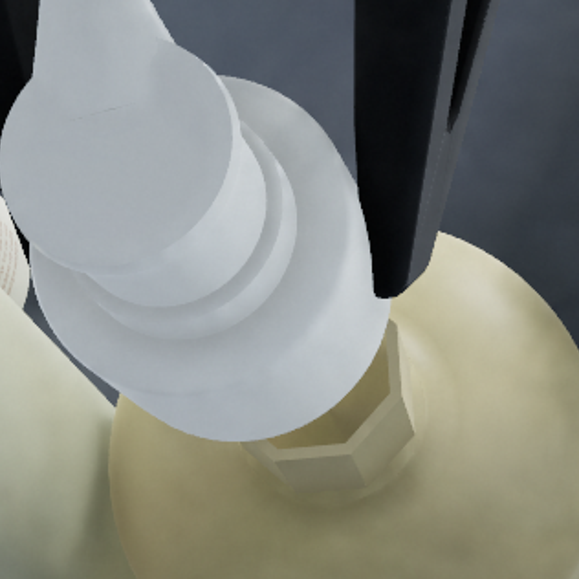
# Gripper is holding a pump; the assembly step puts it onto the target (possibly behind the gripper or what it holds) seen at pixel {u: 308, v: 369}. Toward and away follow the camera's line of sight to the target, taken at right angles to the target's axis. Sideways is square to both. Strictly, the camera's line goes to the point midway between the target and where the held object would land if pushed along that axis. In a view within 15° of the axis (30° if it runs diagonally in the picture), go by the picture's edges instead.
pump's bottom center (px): (241, 292)
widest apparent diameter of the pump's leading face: 301 px
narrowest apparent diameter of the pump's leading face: 280 px
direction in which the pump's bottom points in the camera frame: [0.23, 0.22, 0.95]
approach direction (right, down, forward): [0.20, 0.34, 0.92]
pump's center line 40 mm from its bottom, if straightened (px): (128, 85)
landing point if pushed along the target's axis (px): (303, 405)

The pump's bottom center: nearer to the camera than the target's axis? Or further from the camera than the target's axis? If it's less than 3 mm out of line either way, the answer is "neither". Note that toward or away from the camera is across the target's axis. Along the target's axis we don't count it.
nearer

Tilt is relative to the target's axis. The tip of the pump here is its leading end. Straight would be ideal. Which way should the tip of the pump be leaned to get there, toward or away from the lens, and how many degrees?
Toward the lens, 5°

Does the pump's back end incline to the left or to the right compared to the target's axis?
left

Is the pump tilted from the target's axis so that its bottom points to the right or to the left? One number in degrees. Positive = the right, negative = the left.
+4
